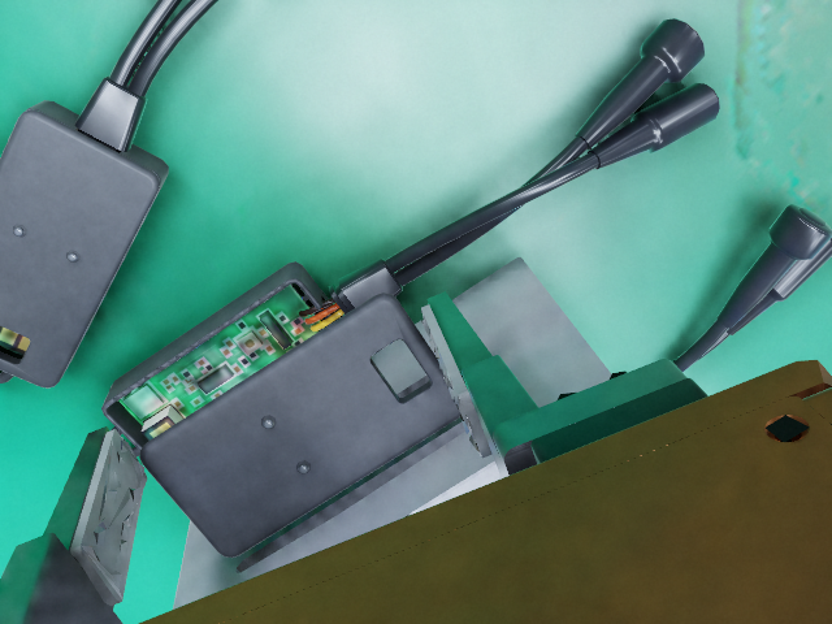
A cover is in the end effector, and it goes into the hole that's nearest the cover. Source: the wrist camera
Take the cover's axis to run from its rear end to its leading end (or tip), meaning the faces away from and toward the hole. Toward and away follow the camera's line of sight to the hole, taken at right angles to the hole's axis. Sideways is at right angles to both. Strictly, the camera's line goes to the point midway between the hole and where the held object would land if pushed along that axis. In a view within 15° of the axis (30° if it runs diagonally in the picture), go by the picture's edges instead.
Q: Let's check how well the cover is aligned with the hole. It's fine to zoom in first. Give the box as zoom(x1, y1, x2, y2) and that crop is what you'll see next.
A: zoom(120, 134, 610, 624)
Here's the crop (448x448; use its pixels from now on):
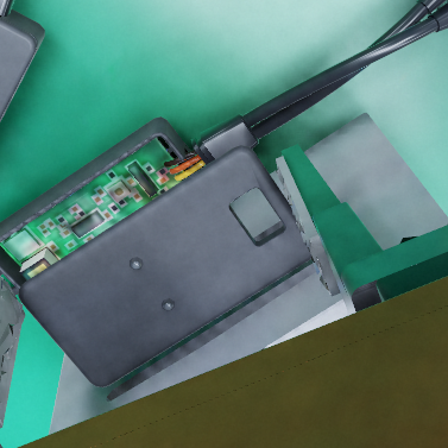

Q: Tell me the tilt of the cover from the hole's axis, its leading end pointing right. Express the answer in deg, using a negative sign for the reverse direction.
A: -3

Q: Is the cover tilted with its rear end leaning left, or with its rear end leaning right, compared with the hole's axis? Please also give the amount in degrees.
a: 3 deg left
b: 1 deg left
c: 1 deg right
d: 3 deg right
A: d

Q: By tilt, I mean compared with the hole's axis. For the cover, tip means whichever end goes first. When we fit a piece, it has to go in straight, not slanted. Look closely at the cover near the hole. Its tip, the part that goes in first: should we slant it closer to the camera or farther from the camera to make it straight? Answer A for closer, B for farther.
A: B

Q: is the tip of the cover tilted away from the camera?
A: no

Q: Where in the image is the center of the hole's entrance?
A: (215, 331)

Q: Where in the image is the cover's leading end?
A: (208, 323)

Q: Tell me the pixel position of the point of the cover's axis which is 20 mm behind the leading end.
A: (163, 264)

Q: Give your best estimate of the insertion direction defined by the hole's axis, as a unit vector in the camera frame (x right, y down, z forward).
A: [0.54, 0.74, 0.40]

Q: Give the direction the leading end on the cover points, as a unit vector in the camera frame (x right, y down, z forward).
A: [0.53, 0.79, 0.30]

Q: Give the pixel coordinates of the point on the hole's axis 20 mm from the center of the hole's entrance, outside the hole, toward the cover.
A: (169, 277)

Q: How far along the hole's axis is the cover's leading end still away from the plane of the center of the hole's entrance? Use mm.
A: 3 mm

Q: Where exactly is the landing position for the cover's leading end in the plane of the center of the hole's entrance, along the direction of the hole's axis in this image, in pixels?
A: (215, 330)

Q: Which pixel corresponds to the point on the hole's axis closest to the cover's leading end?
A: (209, 324)
